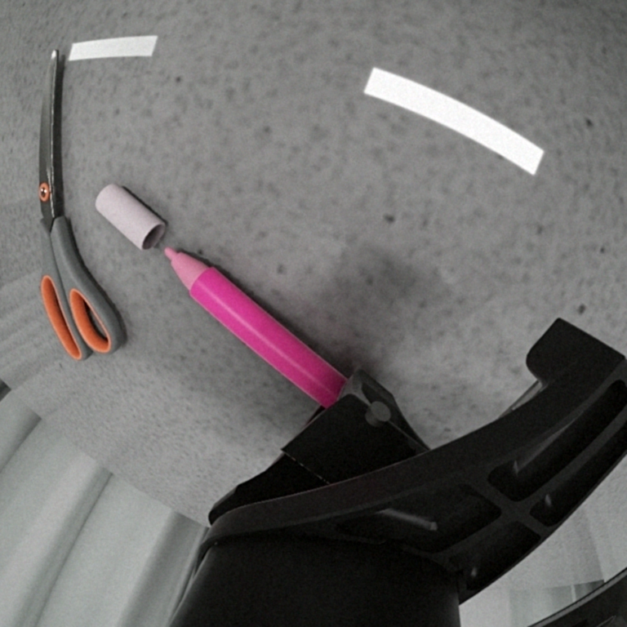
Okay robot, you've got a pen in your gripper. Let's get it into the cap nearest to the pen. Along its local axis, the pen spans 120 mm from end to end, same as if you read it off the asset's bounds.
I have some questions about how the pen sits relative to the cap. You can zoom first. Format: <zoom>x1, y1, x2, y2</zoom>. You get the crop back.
<zoom>120, 210, 220, 310</zoom>
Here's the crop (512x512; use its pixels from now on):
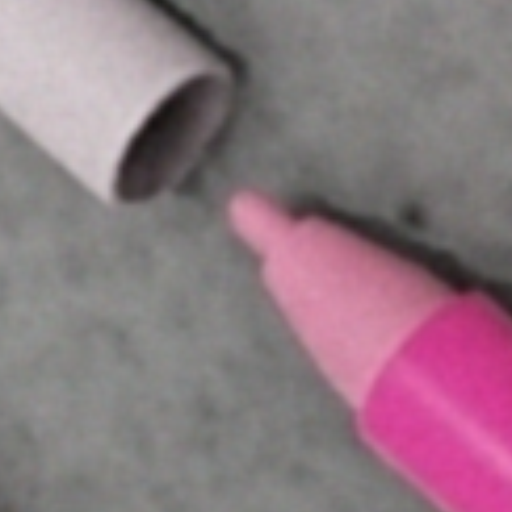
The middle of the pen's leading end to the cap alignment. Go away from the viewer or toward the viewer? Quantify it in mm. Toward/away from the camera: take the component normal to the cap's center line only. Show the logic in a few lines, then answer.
Leading end at [239, 202], cap at [171, 138]
Gap along the axis ≈ 9.9 mm
Pushed straight in, it lands at [163, 137]
Its miss has a component of 7.1 px toward the viewer
Scale that way ≈ 4.42 px/mm
Offset = 7.1 / 4.42 = 1.6 mm
So: 1.6 mm away
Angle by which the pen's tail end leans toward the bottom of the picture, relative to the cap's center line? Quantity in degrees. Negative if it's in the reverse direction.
2
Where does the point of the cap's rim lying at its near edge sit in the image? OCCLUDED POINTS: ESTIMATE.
[146, 117]
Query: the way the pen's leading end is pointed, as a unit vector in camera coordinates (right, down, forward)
[-0.77, -0.64, -0.05]
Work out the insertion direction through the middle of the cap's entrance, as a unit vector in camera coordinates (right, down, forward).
[-0.77, -0.62, -0.13]
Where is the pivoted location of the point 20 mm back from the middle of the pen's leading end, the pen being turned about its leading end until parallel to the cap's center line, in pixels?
[406, 340]
